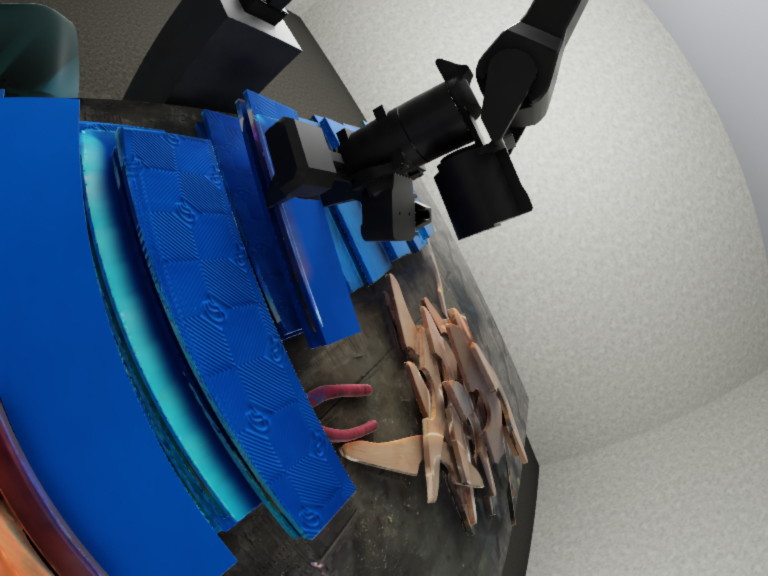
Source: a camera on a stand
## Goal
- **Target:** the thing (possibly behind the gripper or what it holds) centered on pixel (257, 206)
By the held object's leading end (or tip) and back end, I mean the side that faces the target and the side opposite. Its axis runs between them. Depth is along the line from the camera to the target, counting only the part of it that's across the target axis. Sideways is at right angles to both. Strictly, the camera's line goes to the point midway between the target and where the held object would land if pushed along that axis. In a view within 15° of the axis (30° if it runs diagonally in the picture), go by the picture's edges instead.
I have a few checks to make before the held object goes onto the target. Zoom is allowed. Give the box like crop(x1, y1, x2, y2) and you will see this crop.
crop(60, 10, 490, 440)
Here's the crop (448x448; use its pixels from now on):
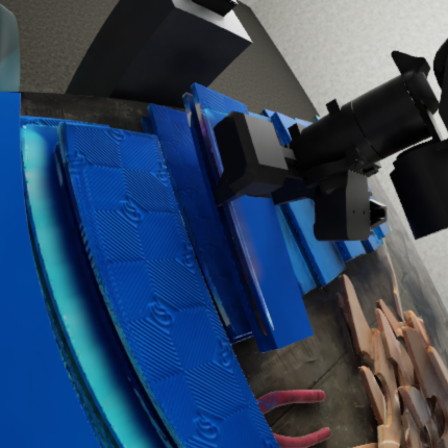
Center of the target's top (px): (205, 204)
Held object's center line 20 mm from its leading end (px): (247, 205)
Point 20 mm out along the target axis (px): (216, 193)
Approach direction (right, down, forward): [-0.78, 0.40, 0.48]
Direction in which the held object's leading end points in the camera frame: [-0.83, 0.28, 0.49]
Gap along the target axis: 24.9 mm
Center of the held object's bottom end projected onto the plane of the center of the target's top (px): (219, 225)
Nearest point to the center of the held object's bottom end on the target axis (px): (219, 191)
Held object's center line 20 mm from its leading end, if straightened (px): (246, 202)

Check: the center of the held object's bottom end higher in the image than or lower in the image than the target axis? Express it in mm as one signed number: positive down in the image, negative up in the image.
27.6

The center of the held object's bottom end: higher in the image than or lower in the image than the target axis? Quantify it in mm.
Lower, 27.6 mm

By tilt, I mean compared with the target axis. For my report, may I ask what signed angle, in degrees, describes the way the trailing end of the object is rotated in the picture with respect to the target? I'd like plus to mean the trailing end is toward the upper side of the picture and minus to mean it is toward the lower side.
-6.0°

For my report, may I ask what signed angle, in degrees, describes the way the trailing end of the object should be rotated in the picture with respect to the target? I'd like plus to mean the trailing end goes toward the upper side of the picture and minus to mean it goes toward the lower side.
+6.0°
